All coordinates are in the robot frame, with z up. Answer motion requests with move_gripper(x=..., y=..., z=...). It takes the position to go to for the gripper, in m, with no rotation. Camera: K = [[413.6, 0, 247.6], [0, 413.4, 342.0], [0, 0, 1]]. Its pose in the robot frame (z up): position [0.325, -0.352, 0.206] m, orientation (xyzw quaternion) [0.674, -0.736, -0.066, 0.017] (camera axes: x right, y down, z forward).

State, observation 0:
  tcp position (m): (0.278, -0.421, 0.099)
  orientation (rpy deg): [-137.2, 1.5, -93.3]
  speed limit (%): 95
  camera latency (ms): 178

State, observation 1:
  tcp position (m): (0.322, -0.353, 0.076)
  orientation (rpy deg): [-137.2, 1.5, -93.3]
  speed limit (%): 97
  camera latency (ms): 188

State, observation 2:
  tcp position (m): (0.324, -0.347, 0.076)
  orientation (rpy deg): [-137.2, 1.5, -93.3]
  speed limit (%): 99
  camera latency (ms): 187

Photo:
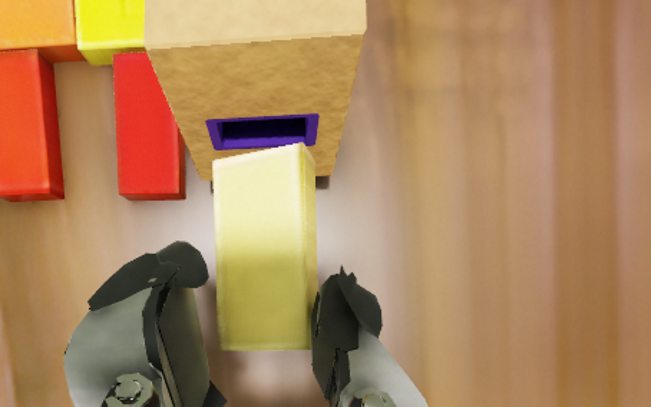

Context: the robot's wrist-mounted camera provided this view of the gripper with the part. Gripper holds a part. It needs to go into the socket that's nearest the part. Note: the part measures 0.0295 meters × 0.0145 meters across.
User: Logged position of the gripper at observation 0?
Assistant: (0.278, -0.421, 0.099)
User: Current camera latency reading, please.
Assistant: 187 ms
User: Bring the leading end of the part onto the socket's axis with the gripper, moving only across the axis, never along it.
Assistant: move_gripper(x=0.322, y=-0.346, z=0.064)
